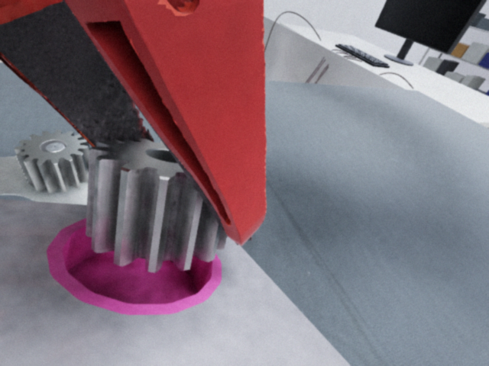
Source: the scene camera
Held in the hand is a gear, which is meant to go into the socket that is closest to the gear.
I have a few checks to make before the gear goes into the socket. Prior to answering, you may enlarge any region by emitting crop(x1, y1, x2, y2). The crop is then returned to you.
crop(0, 86, 280, 366)
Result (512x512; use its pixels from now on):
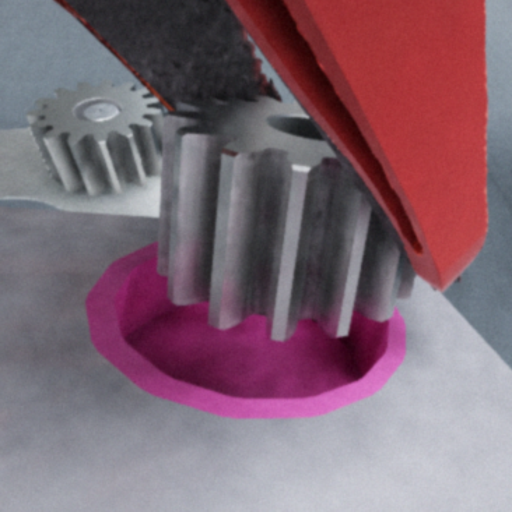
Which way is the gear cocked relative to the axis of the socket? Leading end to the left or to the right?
Right
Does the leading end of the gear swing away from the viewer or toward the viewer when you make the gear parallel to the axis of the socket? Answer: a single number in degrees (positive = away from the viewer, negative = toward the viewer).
-2
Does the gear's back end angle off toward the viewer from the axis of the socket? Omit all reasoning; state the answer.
Yes
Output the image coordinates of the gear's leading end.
(296, 264)
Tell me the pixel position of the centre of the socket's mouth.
(268, 303)
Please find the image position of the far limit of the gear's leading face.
(309, 216)
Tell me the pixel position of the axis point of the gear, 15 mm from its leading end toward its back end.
(307, 187)
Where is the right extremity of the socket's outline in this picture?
(389, 328)
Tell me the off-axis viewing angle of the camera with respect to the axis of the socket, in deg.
57
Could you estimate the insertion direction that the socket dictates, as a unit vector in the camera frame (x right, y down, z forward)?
[-0.34, 0.91, 0.23]
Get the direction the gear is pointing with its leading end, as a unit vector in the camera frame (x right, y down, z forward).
[-0.22, 0.93, 0.29]
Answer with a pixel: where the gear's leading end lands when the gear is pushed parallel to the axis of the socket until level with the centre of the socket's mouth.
(284, 303)
